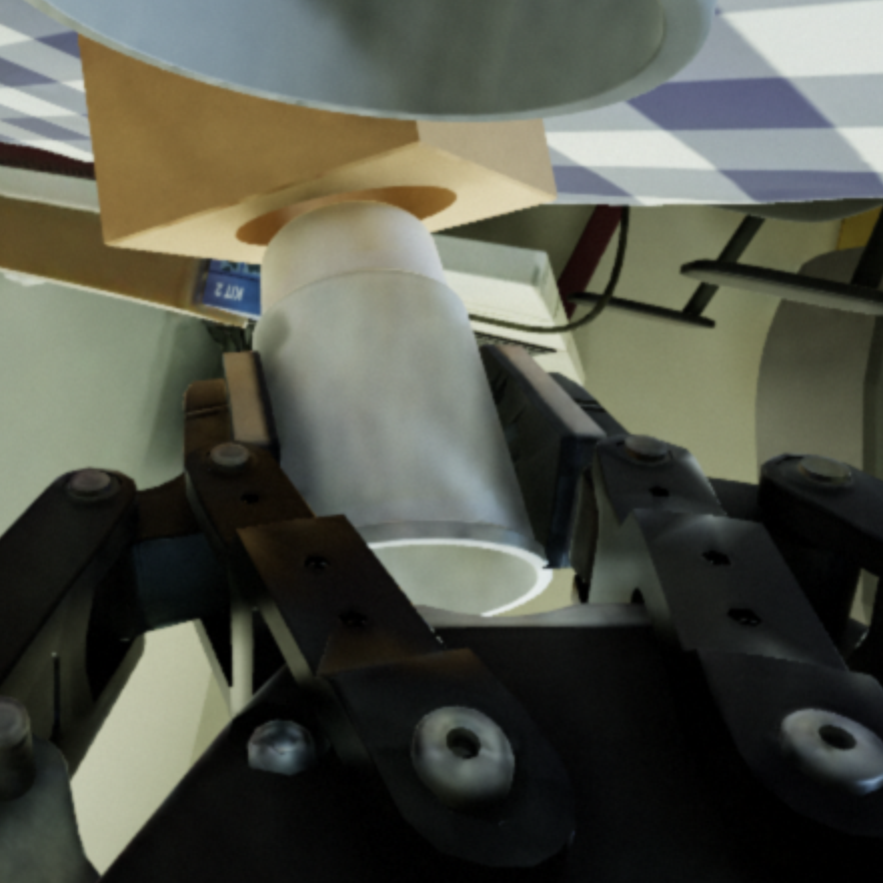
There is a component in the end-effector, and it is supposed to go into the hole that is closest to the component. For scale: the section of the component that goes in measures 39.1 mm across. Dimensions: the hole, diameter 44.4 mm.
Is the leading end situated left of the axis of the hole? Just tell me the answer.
yes

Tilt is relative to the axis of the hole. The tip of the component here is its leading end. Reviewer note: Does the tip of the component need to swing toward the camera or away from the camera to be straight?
The tip needs to swing 27.3° toward the camera.

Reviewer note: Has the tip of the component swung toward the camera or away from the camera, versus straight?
The tip has swung 27.3° away from the camera.

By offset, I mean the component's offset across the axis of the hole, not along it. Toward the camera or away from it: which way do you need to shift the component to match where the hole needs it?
Away
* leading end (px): x=343, y=244
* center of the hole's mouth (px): x=343, y=219
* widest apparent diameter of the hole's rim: 224 px
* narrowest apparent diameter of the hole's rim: 46 px
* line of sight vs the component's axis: 52.2 deg
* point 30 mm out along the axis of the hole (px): x=367, y=364
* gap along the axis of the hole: 6.4 mm
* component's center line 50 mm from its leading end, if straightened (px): x=385, y=500
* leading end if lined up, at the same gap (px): x=348, y=249
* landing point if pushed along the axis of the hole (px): x=338, y=213
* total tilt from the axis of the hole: 27.3 deg
